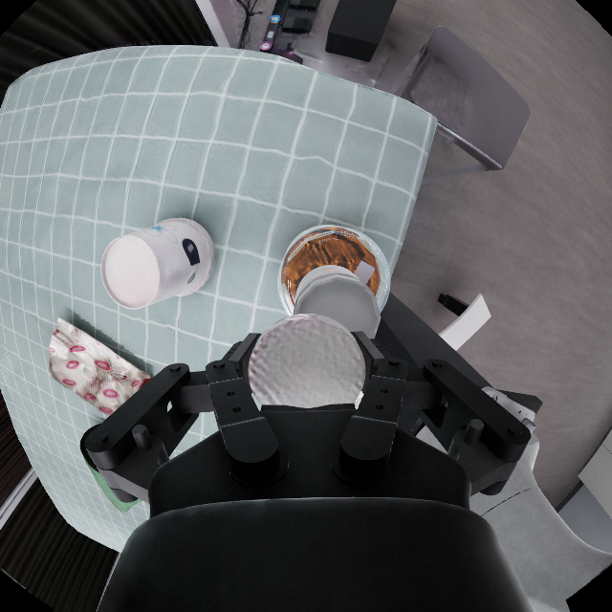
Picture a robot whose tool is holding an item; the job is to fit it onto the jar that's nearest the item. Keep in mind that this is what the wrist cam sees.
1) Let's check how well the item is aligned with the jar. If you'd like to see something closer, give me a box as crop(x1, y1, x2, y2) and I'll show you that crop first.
crop(170, 230, 390, 450)
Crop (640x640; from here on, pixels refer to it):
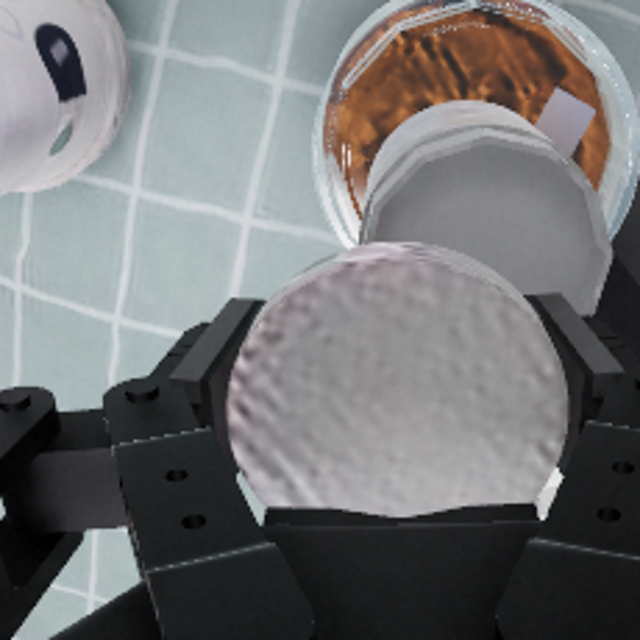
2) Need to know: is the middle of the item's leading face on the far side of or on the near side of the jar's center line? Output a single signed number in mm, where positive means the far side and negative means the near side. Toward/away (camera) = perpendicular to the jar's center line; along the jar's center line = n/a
11.5
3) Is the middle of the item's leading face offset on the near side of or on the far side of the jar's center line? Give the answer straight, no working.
Far side
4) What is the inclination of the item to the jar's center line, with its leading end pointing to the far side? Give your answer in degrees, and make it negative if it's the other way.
4.7
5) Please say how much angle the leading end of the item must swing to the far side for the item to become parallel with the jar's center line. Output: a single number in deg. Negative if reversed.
-4.7
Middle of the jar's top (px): (488, 262)
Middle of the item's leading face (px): (397, 397)
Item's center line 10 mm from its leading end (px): (397, 424)
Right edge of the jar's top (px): (612, 238)
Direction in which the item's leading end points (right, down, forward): [-0.01, -0.22, 0.97]
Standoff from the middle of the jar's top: 24.2 mm
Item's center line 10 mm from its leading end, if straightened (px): (398, 429)
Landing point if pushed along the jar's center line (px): (394, 335)
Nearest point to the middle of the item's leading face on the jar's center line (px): (507, 314)
